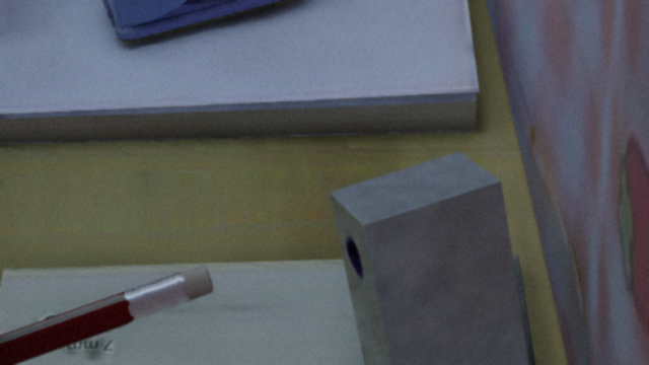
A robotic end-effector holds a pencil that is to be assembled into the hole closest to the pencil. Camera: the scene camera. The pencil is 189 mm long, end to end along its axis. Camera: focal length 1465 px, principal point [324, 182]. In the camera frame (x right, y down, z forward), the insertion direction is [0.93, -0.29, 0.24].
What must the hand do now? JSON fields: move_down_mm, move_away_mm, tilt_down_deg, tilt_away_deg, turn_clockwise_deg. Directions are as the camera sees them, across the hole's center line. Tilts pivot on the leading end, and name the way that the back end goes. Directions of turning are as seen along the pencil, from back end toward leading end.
{"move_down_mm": 5.8, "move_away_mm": 6.7, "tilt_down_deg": -2, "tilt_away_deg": -1, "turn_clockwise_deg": 0}
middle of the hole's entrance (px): [354, 256]
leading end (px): [209, 277]
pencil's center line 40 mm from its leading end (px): [34, 338]
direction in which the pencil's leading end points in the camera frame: [0.92, -0.32, 0.23]
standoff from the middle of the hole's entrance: 35 mm
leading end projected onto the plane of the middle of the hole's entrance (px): [353, 230]
